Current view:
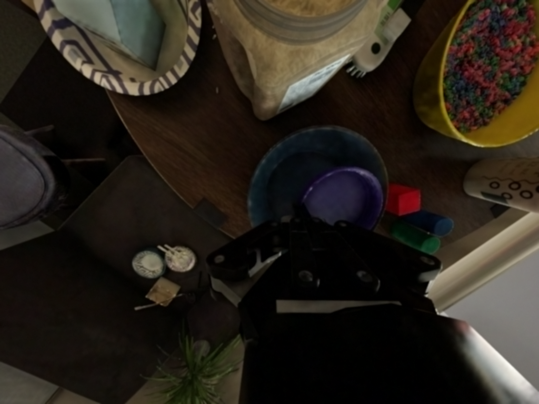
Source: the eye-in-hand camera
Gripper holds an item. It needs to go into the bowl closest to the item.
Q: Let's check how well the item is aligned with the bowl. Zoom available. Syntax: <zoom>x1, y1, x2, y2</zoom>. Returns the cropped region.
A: <zoom>220, 100, 470, 350</zoom>
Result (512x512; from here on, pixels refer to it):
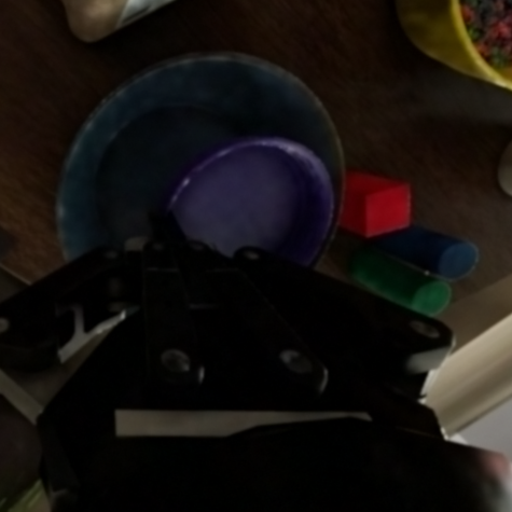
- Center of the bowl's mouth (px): (201, 212)
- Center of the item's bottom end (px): (231, 219)
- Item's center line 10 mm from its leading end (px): (241, 227)
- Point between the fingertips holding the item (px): (157, 227)
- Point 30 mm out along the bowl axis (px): (223, 229)
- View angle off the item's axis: 40°
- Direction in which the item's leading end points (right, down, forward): [-0.18, -0.38, 0.91]
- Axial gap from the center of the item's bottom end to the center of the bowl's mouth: 19 mm
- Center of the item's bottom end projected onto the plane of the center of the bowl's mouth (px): (216, 210)
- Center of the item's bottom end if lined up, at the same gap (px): (214, 222)
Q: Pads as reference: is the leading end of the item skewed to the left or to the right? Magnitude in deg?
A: 10° left
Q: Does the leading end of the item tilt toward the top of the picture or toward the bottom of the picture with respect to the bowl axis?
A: Up
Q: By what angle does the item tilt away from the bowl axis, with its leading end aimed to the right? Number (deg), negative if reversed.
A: -6
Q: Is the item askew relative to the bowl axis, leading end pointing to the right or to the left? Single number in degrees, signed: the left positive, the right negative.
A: 6
